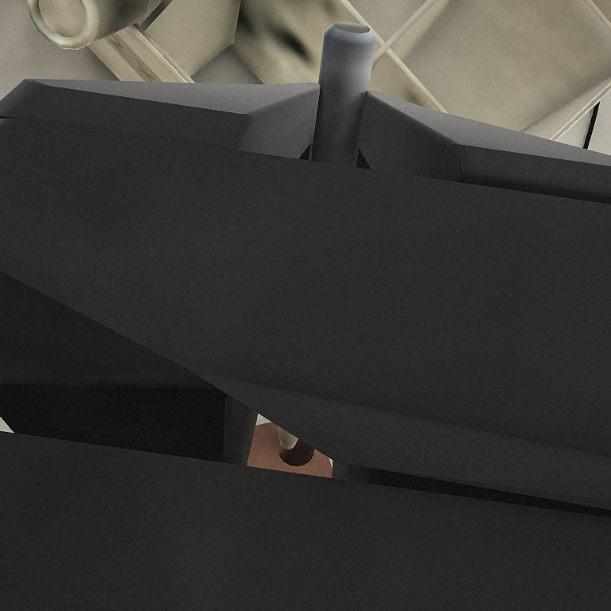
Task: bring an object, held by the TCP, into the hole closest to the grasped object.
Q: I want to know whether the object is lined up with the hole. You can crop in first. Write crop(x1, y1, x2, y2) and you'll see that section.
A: crop(240, 390, 350, 500)
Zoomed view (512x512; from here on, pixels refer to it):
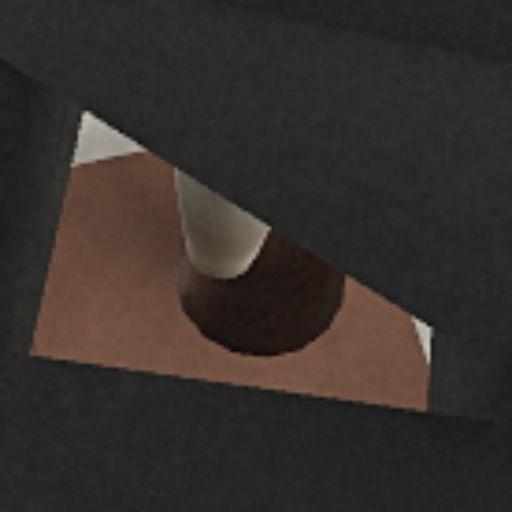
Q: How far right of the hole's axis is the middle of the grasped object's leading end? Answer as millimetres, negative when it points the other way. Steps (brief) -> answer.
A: Leading end at (221, 249), hole at (260, 277)
Gap along the axis ≈ 3.2 mm
Pushed straight in, it lands at (217, 269)
Its miss has a component of 43.2 px left
Scale that way ≈ 13.26 px/mm
Offset = 43.2 / 13.26 = 3.3 mm
Answer: -3.3
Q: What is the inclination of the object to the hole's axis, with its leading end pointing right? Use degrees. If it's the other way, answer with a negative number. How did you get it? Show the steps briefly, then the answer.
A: Leading end at (221, 249)
10 mm back along its center line: (233, 170)
If it were straight, that would be at (231, 181)
The difference has a component of 0.1 px right
At about 13.94 px/mm, that's 0.1 / 13.94 = 0.0 mm
Its rear end leans asin(0.0 / 10) = 0° that way
Answer: 0
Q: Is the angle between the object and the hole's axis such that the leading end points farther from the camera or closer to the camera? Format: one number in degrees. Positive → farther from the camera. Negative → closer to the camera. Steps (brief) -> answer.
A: If it were straight, the object would be seen about 28° from end-on
It's seen about 34° from end-on
Its rear end leans 34 - 28 = 6° farther from the camera, so its leading end points closer to the camera
Answer: -6
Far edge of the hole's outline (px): (272, 201)
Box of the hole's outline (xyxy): [175, 201, 344, 356]
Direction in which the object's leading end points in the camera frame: [-0.11, 0.73, 0.67]
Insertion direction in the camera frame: [-0.10, 0.67, 0.73]
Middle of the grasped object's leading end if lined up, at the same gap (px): (264, 256)
